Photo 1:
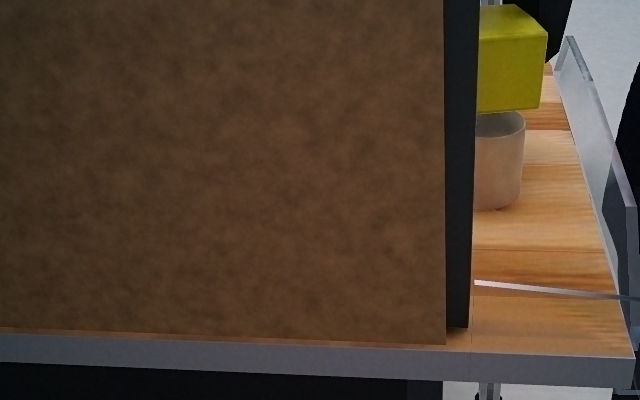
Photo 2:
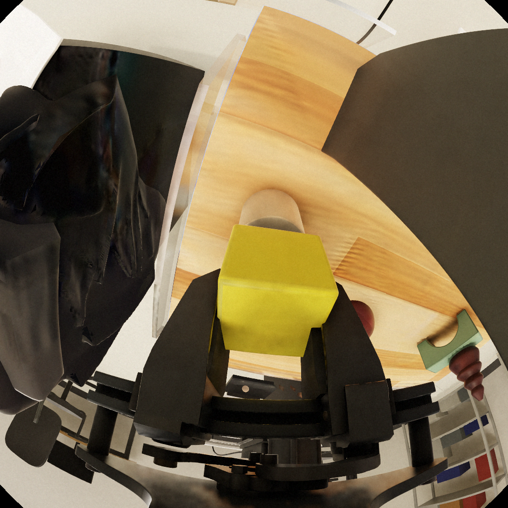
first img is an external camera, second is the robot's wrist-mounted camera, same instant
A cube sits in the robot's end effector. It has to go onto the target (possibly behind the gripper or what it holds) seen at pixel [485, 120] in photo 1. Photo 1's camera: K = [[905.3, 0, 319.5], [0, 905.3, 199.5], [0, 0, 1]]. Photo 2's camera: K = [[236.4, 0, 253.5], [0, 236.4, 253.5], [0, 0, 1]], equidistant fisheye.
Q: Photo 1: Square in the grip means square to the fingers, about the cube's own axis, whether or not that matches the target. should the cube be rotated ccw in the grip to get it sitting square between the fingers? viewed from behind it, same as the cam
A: yes
